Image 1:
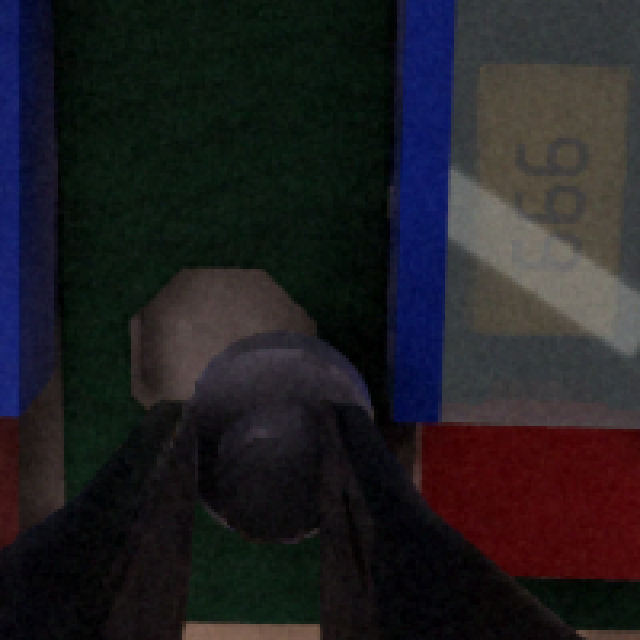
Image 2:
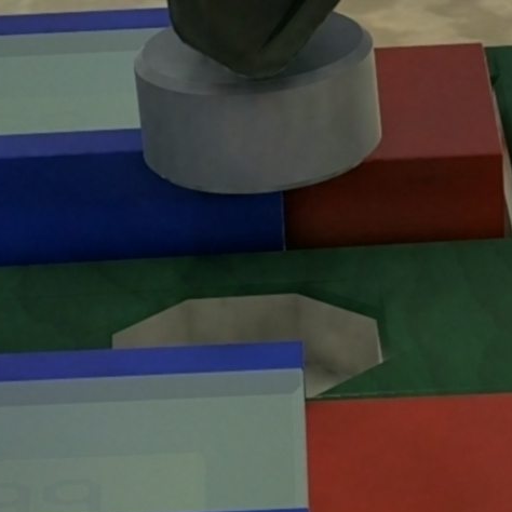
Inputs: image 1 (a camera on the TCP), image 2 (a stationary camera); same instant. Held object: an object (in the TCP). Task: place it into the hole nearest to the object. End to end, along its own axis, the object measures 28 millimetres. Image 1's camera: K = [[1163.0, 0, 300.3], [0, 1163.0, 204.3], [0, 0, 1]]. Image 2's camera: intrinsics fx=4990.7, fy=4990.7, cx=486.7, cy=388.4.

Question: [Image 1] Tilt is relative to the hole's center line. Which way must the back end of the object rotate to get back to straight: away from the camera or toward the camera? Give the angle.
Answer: Away from the camera, 3°
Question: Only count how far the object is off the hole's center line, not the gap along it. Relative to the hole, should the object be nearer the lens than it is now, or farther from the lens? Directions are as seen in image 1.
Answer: Nearer
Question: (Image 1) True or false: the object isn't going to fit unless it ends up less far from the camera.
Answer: True
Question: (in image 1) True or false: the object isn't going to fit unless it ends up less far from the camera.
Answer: True
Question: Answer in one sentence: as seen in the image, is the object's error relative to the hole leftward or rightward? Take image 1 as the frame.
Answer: Its error is rightward.
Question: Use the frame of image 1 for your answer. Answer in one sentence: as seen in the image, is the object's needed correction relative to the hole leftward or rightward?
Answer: Its needed correction is leftward.
